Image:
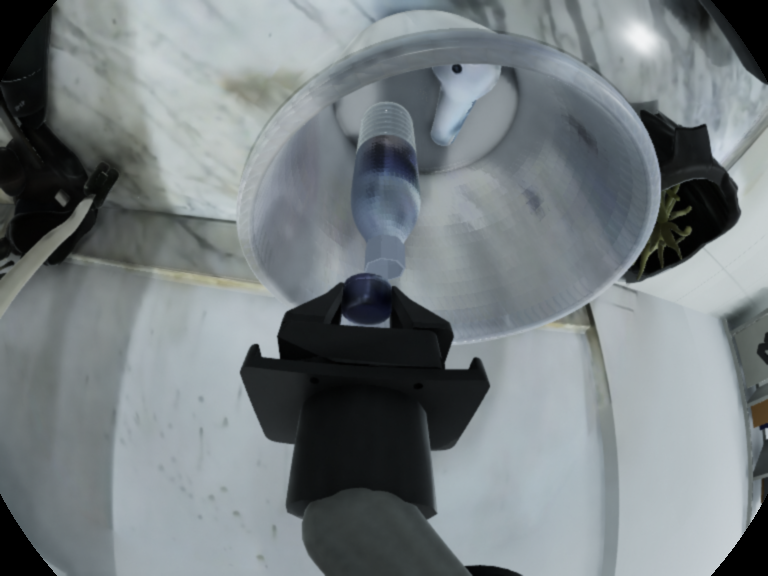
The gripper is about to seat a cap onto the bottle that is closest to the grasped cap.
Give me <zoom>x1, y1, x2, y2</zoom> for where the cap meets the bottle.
<zoom>280, 200, 400, 320</zoom>
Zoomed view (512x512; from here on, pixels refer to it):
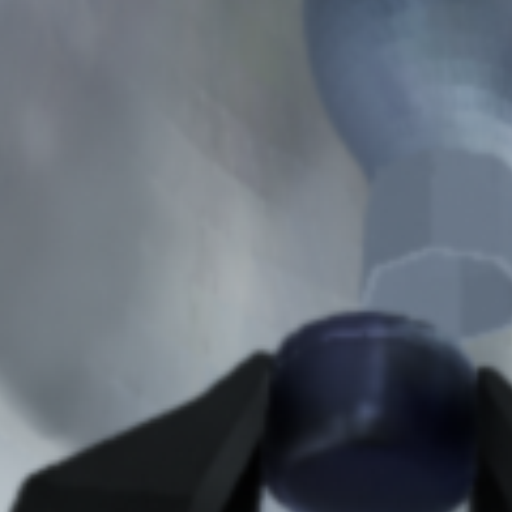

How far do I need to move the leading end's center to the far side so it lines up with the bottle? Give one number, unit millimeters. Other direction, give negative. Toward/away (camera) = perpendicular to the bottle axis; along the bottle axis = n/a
-7.1

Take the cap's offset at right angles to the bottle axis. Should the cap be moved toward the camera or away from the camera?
toward the camera

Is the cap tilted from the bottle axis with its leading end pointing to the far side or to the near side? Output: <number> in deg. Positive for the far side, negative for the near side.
+6

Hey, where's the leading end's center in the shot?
(373, 366)

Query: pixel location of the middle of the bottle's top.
(446, 298)

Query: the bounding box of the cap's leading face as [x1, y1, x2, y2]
[274, 304, 473, 422]

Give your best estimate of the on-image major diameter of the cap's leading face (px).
199

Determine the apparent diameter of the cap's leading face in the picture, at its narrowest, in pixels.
118

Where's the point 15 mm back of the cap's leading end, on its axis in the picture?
(369, 442)

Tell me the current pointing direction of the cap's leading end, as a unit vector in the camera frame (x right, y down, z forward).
[0.02, -0.81, 0.58]

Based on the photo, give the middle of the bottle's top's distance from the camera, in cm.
21.2 cm

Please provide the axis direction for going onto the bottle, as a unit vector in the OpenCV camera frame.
[0.01, -0.87, 0.50]

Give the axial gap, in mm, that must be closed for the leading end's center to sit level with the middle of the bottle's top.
9.4 mm

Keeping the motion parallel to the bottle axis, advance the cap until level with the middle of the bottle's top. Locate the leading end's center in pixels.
(376, 318)
